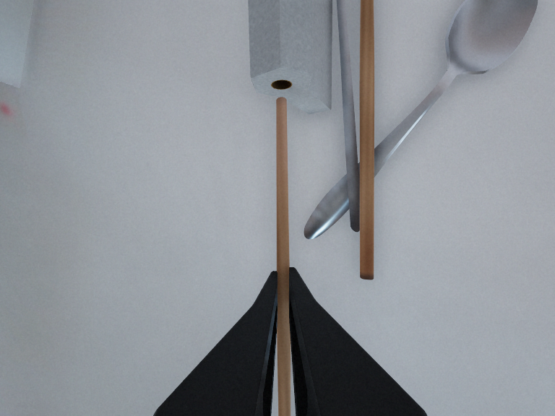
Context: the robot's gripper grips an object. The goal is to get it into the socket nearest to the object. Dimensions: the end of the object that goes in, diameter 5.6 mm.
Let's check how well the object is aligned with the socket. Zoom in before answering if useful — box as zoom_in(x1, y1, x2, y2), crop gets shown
zoom_in(230, 60, 330, 160)
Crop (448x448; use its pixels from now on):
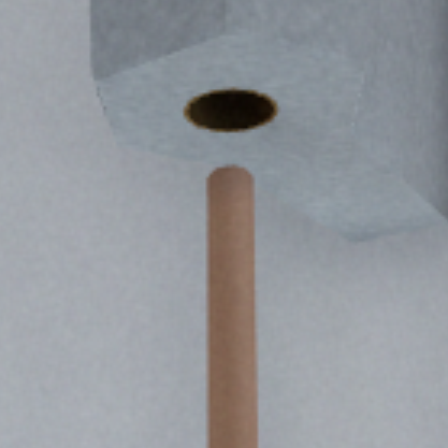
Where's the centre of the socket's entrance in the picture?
(230, 111)
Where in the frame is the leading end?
(230, 170)
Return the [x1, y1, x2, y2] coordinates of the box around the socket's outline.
[188, 91, 273, 130]
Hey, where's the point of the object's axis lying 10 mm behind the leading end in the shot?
(231, 279)
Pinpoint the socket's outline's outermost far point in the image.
(231, 130)
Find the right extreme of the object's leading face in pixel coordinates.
(253, 169)
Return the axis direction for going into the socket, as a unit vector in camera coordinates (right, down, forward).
[-0.02, -0.99, -0.11]
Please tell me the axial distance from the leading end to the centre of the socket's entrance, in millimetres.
5
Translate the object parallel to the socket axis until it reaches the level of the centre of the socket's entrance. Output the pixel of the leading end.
(229, 113)
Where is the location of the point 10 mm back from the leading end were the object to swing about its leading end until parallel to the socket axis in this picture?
(231, 277)
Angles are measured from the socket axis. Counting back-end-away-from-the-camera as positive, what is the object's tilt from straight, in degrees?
6.1 degrees
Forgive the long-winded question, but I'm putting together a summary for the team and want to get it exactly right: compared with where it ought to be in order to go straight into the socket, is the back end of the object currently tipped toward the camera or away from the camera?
Away
